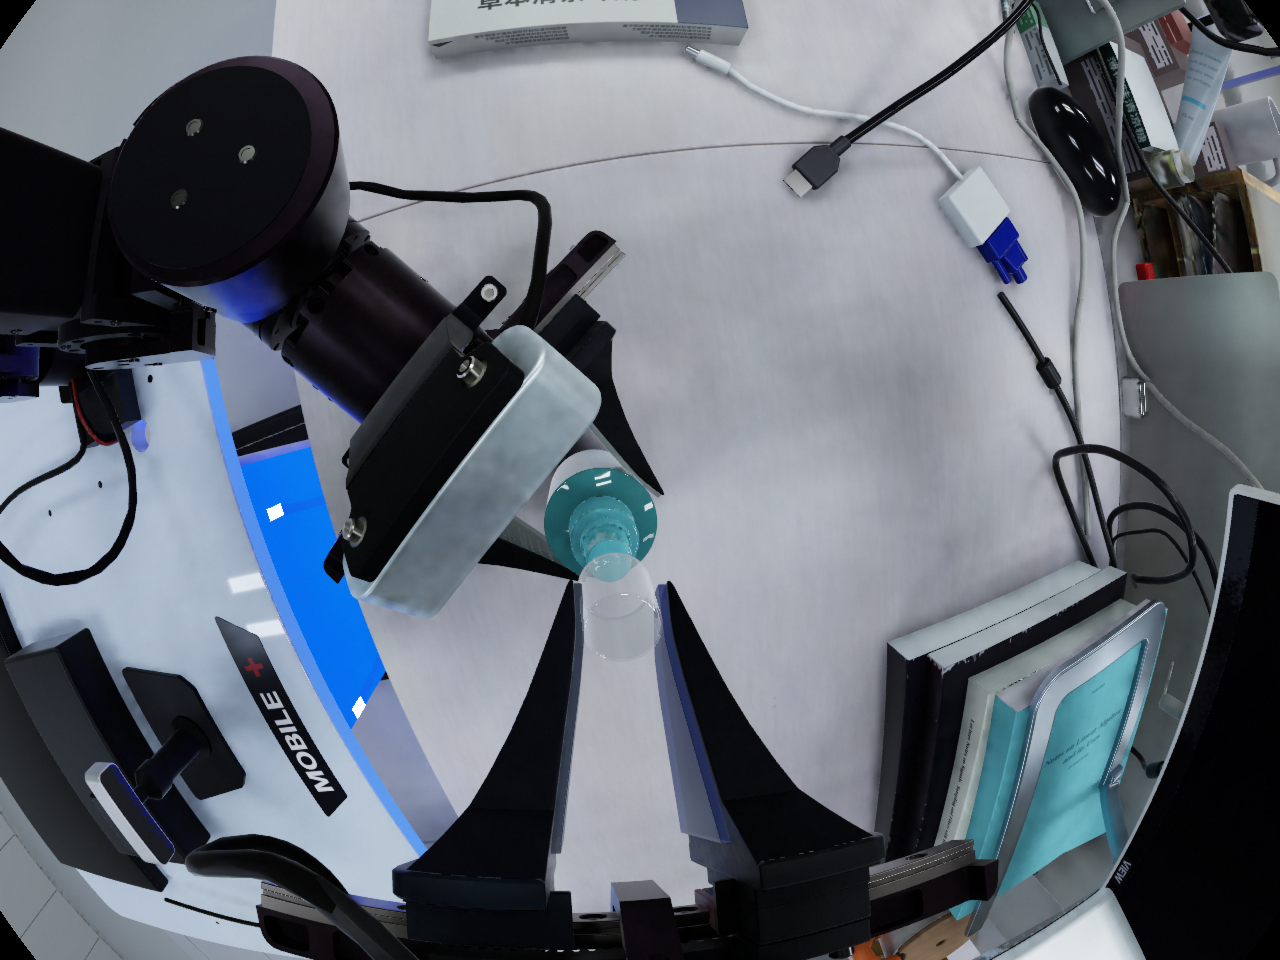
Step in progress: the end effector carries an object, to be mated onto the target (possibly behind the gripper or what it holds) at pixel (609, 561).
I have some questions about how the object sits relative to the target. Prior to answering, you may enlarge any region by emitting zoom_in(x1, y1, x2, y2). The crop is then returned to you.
zoom_in(530, 490, 680, 640)
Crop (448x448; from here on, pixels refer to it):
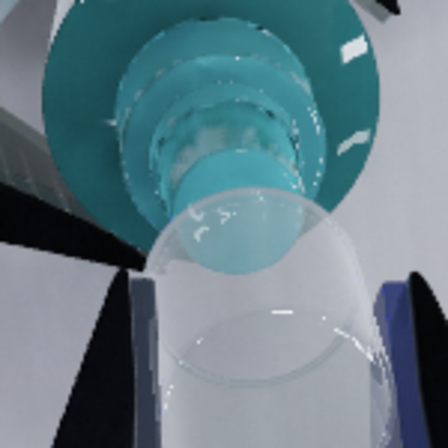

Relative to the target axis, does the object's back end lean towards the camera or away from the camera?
Away

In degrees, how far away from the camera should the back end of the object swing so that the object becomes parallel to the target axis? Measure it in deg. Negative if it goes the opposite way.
-2.4
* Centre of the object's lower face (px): (252, 289)
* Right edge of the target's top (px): (305, 200)
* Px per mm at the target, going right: 9.3
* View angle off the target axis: 19.2°
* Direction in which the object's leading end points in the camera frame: [-0.13, -0.22, 0.97]
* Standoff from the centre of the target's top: 22.8 mm
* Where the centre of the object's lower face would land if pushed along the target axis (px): (236, 210)
